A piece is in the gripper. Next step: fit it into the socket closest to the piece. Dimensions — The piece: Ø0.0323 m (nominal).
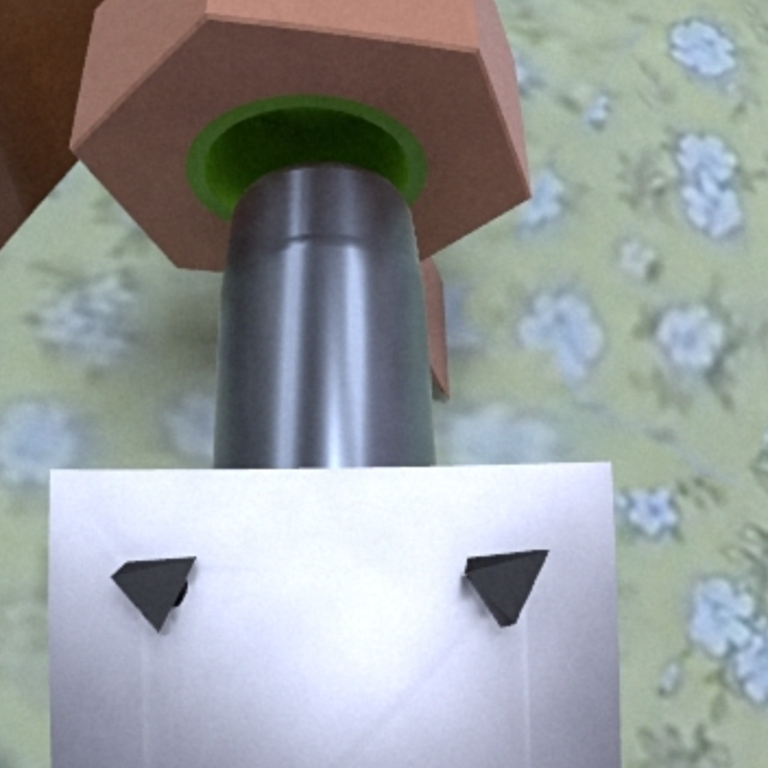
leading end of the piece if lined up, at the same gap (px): (305, 234)
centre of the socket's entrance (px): (306, 173)
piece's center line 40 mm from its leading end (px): (324, 433)
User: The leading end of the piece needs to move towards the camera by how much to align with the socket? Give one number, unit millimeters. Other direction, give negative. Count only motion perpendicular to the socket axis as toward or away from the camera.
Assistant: -6.0
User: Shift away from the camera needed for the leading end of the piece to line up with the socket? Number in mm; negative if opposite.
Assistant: 6.0
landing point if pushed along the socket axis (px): (322, 153)
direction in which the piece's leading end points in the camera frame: [-0.02, -0.87, 0.50]
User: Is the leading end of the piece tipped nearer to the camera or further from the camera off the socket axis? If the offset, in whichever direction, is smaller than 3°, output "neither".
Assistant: neither
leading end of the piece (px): (321, 214)
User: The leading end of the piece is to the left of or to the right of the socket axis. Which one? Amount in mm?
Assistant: right, 2.7 mm
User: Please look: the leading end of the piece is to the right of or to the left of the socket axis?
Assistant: right
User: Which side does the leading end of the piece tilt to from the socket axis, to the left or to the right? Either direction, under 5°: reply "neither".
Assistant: neither
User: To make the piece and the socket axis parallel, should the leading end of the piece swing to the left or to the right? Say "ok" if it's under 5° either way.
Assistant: ok
